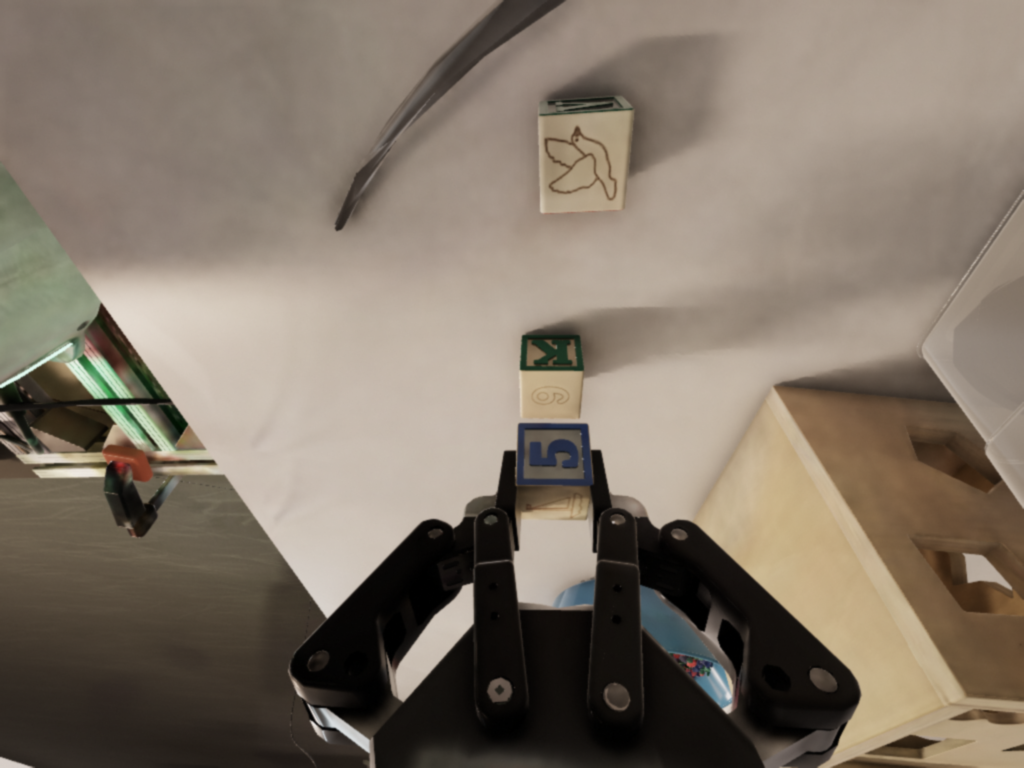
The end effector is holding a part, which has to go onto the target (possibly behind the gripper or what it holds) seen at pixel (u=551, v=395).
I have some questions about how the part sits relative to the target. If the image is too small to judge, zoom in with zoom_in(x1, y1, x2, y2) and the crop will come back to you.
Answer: zoom_in(460, 350, 660, 550)
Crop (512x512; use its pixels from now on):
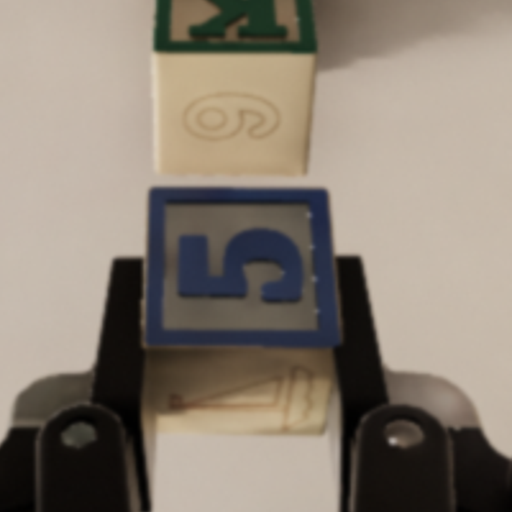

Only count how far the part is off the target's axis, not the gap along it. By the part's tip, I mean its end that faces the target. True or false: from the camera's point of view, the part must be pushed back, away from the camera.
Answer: False

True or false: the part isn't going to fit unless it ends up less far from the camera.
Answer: True

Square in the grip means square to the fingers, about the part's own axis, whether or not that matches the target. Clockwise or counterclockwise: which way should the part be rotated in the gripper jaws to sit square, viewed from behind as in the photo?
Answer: Counterclockwise

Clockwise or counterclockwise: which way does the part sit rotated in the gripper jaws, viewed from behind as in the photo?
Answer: Clockwise

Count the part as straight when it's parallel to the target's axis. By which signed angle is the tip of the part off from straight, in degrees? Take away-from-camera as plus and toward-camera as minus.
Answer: -10.3°

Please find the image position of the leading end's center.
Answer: (235, 237)

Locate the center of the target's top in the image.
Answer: (233, 117)

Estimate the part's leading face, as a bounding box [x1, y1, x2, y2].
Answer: [146, 184, 329, 283]

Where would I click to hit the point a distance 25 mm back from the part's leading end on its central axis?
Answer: (238, 370)

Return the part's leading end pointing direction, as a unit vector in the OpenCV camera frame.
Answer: [0.04, -0.76, 0.65]

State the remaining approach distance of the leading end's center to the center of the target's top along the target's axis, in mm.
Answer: 23.4 mm

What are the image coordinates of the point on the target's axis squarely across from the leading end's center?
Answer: (235, 208)

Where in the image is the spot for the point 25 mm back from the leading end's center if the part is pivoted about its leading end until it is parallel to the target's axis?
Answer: (238, 354)

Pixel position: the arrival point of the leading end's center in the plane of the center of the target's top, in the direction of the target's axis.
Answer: (233, 146)
